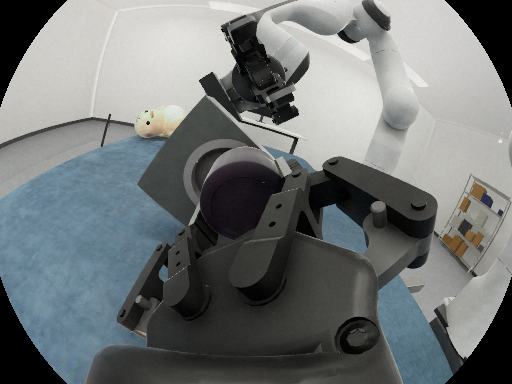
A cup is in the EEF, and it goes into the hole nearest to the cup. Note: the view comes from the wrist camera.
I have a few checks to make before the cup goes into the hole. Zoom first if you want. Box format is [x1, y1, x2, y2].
[120, 80, 320, 280]
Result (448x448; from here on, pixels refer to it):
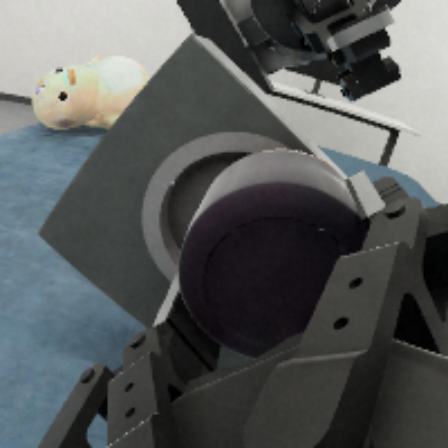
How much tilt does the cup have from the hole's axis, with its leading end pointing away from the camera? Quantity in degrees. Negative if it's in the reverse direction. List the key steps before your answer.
If it were straight, the cup would be seen about 22° from end-on
It's seen about 22° from end-on
Its tail end leans 22 - 22 = 0°
Answer: 0
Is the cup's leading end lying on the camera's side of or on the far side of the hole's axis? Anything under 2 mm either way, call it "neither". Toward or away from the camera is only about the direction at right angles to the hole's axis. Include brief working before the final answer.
Leading end at [281, 227], hole at [235, 228]
Gap along the axis ≈ 9.4 mm
Pushed straight in, it lands at [282, 218]
Its miss has a component of 18.5 px towards the camera
Scale that way ≈ 2.43 px/mm
Offset = 18.5 / 2.43 = 7.6 mm
Answer: camera's side
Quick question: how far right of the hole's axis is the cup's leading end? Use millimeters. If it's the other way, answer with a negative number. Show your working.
Leading end at [281, 227], hole at [235, 228]
Gap along the axis ≈ 9.4 mm
Pushed straight in, it lands at [282, 218]
Its miss has a component of 44.3 px right
Scale that way ≈ 2.61 px/mm
Offset = 44.3 / 2.61 = 17.0 mm
Answer: 17.0
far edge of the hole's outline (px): [224, 294]
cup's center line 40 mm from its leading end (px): [279, 283]
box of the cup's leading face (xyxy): [203, 148, 359, 296]
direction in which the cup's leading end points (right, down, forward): [-0.03, -0.43, 0.90]
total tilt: 0°
